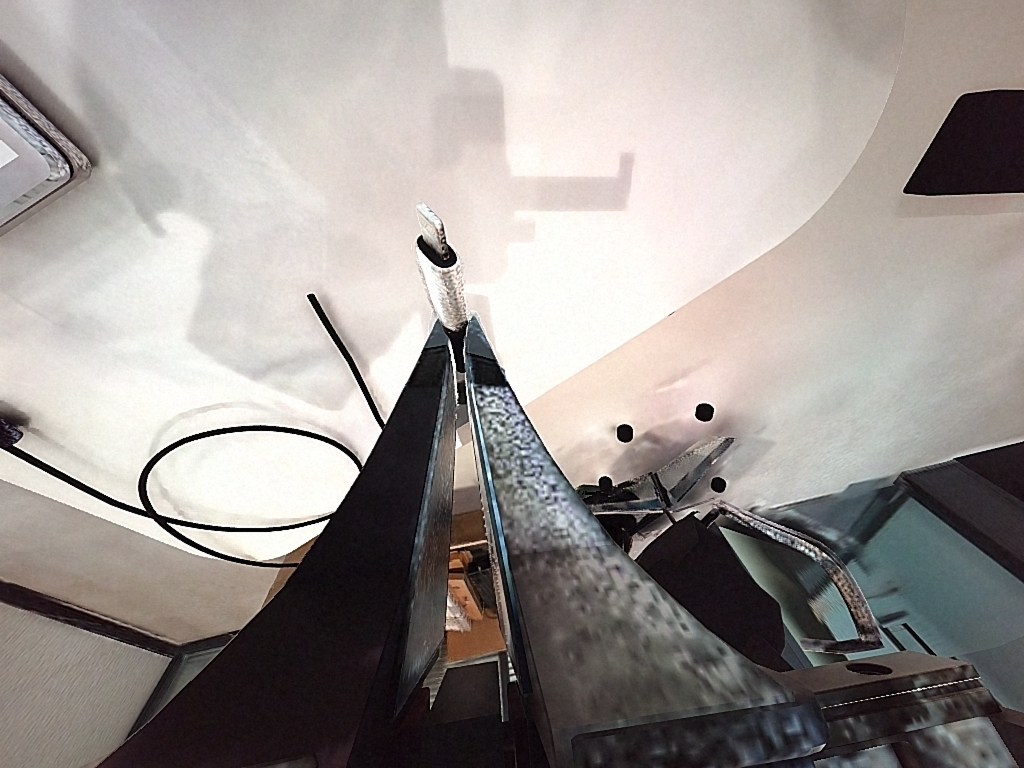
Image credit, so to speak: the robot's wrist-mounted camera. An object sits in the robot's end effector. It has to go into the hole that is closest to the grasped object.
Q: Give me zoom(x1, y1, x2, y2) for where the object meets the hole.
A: zoom(380, 300, 550, 470)
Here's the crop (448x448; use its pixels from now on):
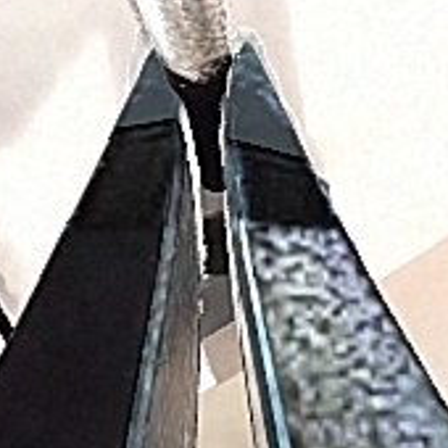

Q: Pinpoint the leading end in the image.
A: (218, 176)

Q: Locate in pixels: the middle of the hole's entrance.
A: (217, 242)

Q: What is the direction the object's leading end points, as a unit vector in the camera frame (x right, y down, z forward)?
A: [-0.03, 0.43, 0.90]

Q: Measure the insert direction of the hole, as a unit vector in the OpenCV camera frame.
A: [-0.04, 0.43, 0.90]

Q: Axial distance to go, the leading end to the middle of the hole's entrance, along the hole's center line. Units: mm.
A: 27.9 mm

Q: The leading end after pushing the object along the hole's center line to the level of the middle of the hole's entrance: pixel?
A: (237, 267)

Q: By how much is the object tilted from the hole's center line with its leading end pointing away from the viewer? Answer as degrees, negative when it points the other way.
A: -1

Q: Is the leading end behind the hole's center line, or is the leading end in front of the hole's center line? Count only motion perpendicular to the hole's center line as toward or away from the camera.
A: In front

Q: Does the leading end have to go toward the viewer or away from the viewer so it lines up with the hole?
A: Away

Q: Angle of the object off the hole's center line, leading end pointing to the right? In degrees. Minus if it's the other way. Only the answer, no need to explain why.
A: 0
